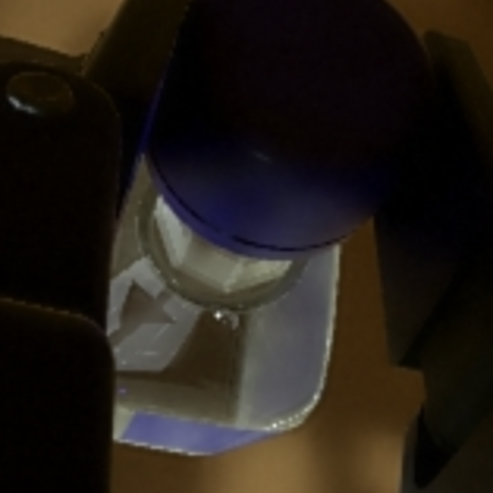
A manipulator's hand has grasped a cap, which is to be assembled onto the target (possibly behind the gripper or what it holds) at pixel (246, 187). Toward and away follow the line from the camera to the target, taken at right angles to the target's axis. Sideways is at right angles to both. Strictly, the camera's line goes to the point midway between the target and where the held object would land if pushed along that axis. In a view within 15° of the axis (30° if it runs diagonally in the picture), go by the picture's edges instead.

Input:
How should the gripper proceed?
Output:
Tilt the cap's tail end 5° nearer to the camera, pivoting on its bottom. Shift the cap 5.6 mm further from the camera. Then push it straight on.
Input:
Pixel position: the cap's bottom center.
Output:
[266, 146]
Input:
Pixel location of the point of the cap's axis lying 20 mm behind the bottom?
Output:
[316, 50]
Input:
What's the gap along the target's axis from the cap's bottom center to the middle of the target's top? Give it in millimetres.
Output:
24.8 mm
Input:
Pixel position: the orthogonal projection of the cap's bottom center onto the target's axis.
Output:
[283, 112]
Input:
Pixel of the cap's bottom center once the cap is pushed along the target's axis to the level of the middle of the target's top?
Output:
[231, 216]
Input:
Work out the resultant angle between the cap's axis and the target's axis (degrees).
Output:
5°
